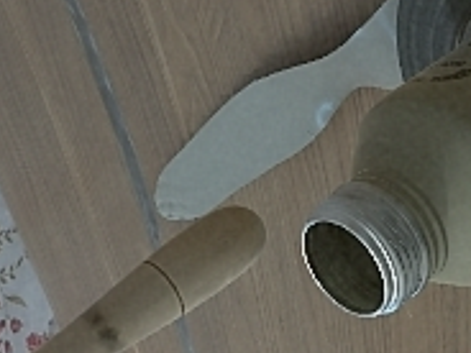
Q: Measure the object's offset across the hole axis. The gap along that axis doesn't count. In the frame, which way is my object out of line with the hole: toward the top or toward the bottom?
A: top
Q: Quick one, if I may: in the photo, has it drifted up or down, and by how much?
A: Up, 23.9 mm
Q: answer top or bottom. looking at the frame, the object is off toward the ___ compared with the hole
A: top
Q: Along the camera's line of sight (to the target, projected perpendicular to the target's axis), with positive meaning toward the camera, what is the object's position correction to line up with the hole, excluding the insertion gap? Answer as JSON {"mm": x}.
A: {"mm": -11.4}
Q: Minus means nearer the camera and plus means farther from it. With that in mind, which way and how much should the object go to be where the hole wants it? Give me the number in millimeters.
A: +11.4 mm
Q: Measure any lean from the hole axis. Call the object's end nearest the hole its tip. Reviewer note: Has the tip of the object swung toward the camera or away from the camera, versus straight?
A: The tip has swung 4° toward the camera.
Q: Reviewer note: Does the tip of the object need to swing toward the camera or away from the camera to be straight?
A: The tip needs to swing 4° away from the camera.
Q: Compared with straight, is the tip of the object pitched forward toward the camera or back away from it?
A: The tip is pitched forward toward the camera.
